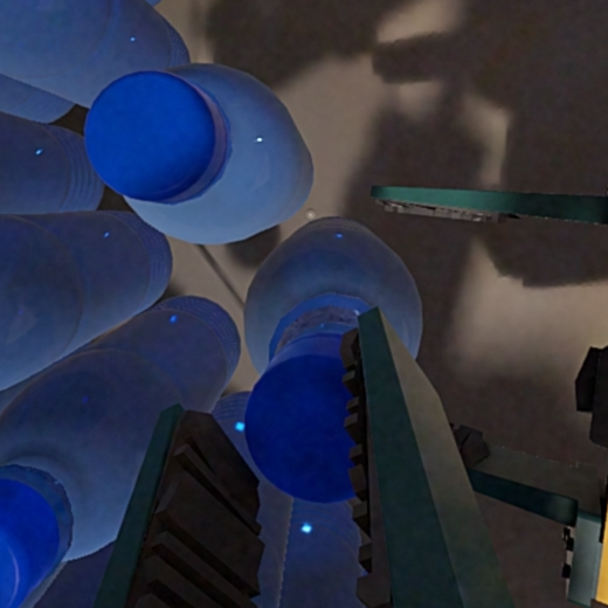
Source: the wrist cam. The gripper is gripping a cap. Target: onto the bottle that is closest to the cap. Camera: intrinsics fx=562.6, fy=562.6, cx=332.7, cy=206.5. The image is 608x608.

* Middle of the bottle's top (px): (332, 378)
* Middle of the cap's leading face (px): (329, 401)
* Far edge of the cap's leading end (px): (329, 469)
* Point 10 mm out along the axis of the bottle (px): (331, 394)
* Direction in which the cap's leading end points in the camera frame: [0.18, -0.09, 0.98]
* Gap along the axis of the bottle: 5.6 mm
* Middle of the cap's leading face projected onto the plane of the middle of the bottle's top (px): (329, 392)
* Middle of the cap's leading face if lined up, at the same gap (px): (332, 387)

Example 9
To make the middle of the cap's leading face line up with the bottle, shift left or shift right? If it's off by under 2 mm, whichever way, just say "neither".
neither

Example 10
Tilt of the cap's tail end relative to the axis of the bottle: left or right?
Left

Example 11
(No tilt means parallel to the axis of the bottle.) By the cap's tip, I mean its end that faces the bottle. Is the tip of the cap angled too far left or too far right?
Too far right

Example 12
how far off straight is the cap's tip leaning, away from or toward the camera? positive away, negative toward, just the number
-5°

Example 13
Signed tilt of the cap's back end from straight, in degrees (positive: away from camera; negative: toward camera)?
+5°

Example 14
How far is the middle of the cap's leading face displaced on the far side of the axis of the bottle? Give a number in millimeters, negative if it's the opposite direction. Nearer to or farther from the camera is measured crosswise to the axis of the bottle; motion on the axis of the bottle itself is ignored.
+2.9

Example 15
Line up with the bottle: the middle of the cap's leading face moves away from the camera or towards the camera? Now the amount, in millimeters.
Towards, 2.9 mm
